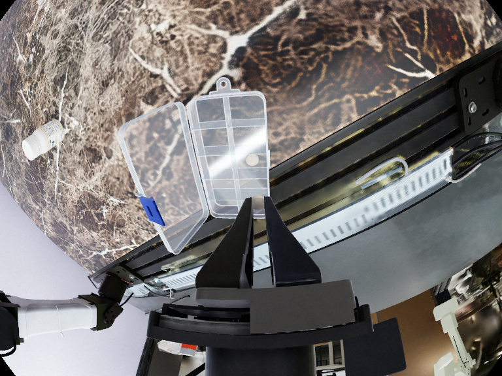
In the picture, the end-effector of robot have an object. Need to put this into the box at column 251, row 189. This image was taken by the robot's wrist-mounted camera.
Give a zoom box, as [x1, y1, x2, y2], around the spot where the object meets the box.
[210, 120, 320, 230]
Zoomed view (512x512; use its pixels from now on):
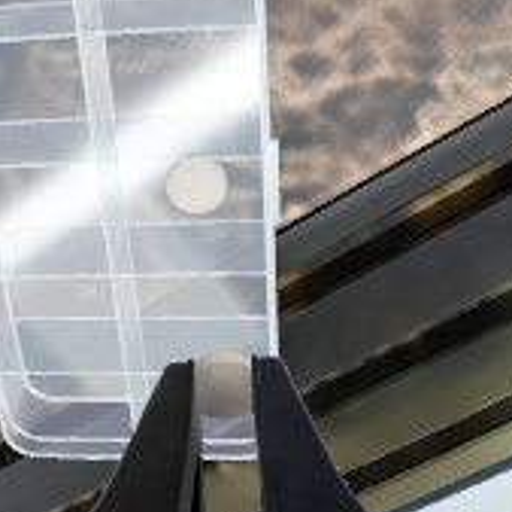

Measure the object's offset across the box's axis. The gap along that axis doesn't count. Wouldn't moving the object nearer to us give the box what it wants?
No

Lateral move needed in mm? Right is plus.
-6 mm

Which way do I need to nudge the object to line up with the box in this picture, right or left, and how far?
Left, 6 mm

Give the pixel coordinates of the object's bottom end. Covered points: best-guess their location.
(224, 376)

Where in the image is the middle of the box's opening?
(194, 325)

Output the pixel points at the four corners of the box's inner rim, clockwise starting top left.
(113, 277), (266, 274), (270, 371), (127, 372)

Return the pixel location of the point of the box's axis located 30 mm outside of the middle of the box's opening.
(180, 427)

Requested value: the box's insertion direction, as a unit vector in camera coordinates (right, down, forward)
[0.09, -0.59, 0.80]

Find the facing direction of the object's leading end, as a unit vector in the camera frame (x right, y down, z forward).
[0.00, -0.59, 0.81]

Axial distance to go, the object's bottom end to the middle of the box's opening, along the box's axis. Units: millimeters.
36 mm

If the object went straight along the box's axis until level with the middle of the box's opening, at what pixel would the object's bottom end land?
(235, 253)
